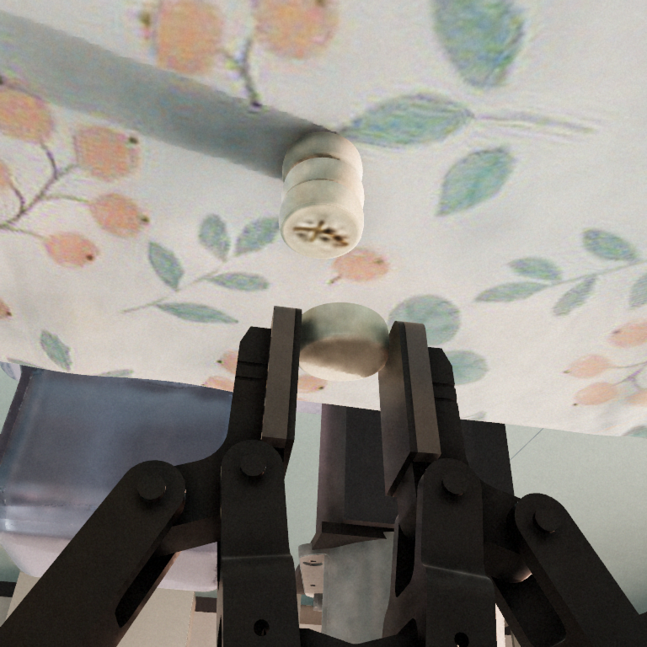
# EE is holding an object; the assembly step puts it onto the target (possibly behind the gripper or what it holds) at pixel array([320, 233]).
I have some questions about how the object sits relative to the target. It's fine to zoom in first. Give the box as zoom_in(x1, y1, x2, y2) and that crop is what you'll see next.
zoom_in(220, 140, 510, 430)
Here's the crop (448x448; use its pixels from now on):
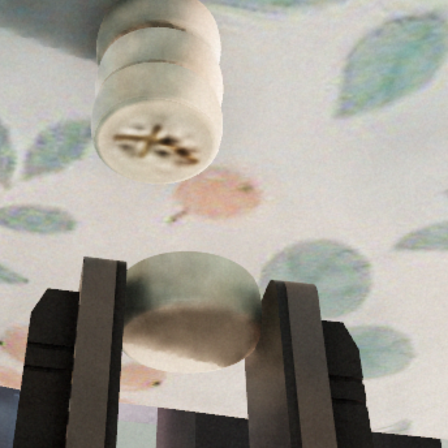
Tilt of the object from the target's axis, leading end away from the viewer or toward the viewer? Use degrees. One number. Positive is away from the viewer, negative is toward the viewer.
-2
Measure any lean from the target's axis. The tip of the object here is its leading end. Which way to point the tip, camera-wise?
Away from the camera.
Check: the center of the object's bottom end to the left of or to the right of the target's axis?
right
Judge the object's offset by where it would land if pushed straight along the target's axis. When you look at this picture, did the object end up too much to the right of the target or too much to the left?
right
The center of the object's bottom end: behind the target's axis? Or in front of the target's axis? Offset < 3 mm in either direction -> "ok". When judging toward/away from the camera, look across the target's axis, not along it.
ok
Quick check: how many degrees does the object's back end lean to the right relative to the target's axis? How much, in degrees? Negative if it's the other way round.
1
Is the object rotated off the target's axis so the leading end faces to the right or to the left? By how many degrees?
left, 1°
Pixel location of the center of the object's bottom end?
[187, 289]
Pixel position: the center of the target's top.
[155, 144]
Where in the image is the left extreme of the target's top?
[91, 142]
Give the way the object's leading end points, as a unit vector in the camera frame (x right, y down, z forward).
[0.03, -0.83, 0.55]
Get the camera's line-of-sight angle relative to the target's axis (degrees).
47°
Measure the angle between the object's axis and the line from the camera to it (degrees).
57°
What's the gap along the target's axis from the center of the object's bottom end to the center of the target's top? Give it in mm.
32 mm
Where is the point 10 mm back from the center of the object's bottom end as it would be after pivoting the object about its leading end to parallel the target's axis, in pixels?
[185, 339]
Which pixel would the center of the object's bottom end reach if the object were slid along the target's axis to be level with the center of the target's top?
[191, 147]
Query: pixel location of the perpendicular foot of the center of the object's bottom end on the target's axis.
[147, 286]
